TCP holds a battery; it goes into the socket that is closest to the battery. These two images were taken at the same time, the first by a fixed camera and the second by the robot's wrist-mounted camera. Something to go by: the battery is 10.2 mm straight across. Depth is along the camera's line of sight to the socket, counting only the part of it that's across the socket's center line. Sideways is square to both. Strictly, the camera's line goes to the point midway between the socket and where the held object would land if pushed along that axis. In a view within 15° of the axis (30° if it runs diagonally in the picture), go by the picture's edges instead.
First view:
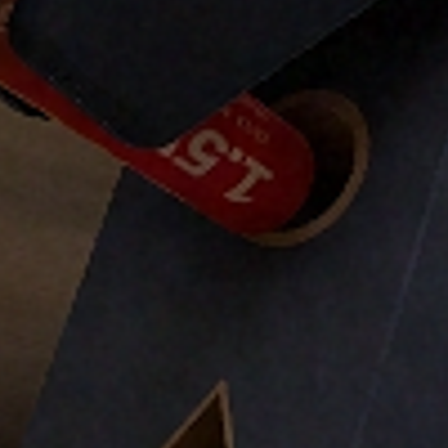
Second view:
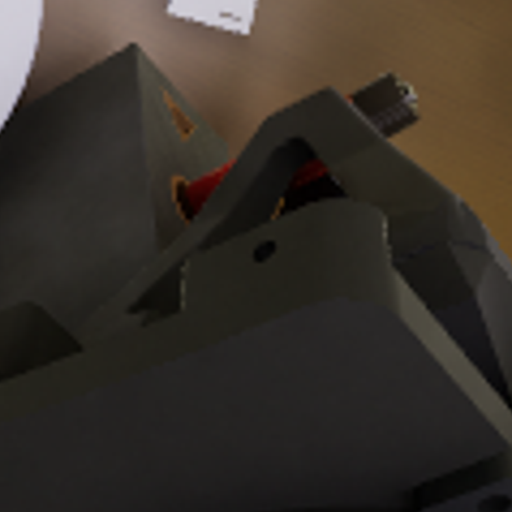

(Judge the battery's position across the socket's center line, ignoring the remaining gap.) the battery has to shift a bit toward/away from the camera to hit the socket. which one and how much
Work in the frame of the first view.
toward, 1 mm

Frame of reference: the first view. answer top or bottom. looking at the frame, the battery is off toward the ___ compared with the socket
bottom

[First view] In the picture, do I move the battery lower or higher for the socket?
Move it higher in the picture.

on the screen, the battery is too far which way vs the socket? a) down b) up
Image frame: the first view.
a
